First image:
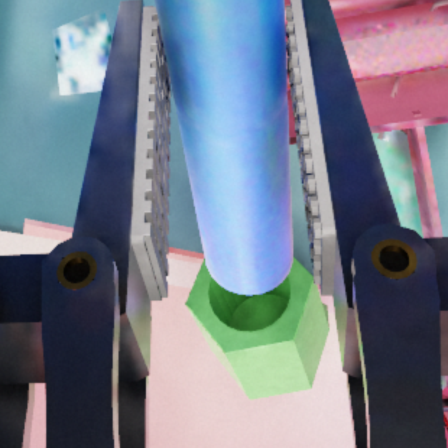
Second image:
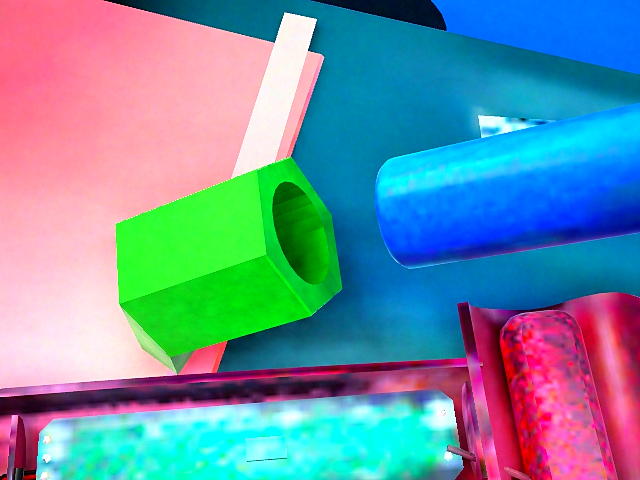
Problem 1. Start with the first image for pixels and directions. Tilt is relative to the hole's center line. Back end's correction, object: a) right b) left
b
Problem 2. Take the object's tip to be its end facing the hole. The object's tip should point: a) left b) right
b
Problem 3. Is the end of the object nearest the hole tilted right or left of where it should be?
left
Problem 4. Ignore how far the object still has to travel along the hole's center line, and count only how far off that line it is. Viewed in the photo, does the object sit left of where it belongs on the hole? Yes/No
No
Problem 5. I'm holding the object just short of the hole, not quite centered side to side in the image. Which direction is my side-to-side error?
Rightward.
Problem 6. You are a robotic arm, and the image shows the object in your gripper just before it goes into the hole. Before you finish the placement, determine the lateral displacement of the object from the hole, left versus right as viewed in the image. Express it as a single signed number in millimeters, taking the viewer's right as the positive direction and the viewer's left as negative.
+3.7 mm
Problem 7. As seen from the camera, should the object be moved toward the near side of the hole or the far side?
far
